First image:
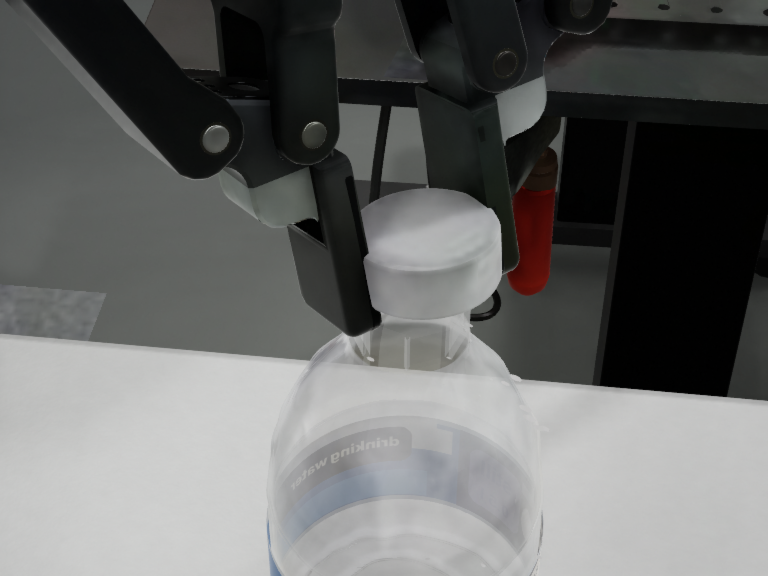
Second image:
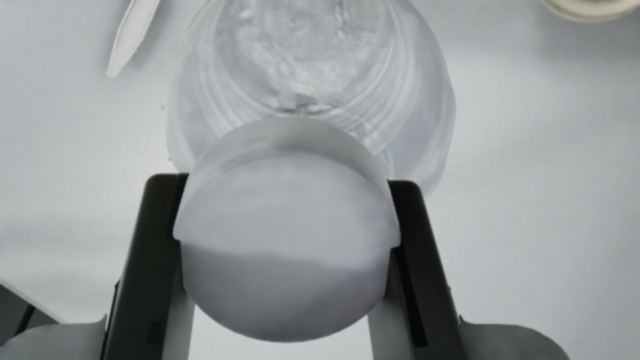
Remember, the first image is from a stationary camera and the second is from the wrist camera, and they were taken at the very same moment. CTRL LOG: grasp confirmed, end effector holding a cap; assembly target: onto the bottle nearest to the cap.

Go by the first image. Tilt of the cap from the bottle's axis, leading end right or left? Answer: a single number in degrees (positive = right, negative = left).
4.3

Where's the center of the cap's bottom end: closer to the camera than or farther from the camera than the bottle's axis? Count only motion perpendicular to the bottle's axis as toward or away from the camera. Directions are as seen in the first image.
Farther

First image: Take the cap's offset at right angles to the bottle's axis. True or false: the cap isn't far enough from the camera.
False

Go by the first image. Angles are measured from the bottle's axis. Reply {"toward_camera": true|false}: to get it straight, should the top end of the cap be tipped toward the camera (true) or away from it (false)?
{"toward_camera": true}
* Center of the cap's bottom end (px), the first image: [427, 277]
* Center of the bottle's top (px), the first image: [408, 298]
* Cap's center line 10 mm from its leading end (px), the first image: [424, 235]
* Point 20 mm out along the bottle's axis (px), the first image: [409, 219]
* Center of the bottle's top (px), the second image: [317, 200]
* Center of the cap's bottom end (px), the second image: [287, 209]
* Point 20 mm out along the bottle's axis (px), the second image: [322, 261]
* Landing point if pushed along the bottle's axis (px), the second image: [287, 200]
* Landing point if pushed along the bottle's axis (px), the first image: [426, 290]

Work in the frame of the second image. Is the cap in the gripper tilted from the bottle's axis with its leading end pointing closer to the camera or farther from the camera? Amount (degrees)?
Closer, 7.0°
